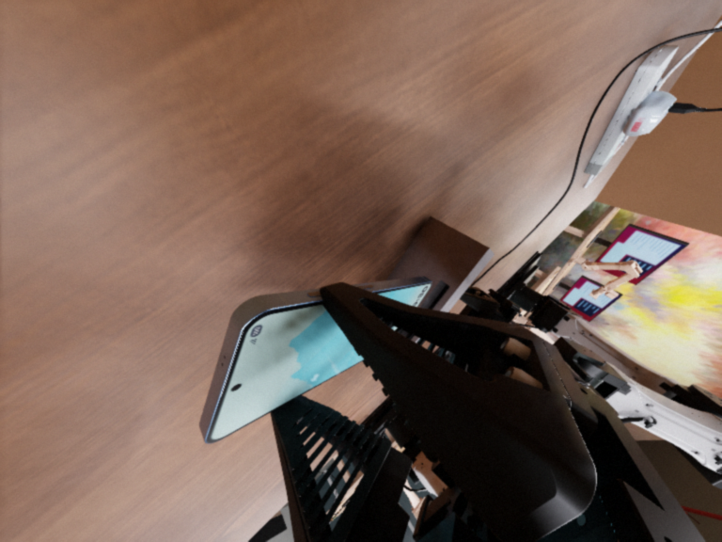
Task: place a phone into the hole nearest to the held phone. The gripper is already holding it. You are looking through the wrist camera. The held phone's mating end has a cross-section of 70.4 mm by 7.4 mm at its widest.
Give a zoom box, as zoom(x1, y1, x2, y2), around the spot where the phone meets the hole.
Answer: zoom(180, 180, 530, 530)
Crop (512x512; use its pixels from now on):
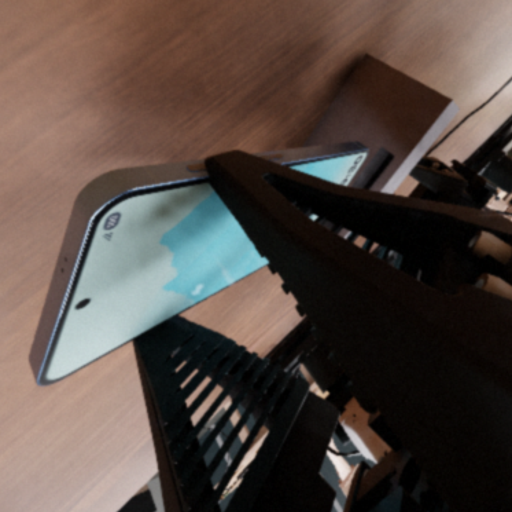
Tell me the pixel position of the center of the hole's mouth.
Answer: [353, 197]
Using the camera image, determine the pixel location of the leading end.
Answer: [335, 193]
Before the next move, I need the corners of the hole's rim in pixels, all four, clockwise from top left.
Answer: [381, 146], [394, 156], [326, 244], [315, 233]
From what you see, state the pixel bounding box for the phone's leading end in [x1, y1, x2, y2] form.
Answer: [304, 145, 369, 237]
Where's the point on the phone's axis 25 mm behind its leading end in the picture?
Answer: [313, 201]
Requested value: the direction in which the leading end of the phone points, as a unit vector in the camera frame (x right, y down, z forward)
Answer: [0.61, -0.02, 0.79]
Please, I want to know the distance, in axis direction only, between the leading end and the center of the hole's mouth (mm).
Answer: 28
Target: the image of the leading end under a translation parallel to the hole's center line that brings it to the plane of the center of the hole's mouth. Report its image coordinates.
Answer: [354, 194]
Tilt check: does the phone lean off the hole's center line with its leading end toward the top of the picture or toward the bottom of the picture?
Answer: Up
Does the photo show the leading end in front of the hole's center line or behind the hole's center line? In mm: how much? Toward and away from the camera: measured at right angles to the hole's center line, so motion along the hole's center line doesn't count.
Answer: 1 mm in front
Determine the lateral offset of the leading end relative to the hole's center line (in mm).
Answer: 2
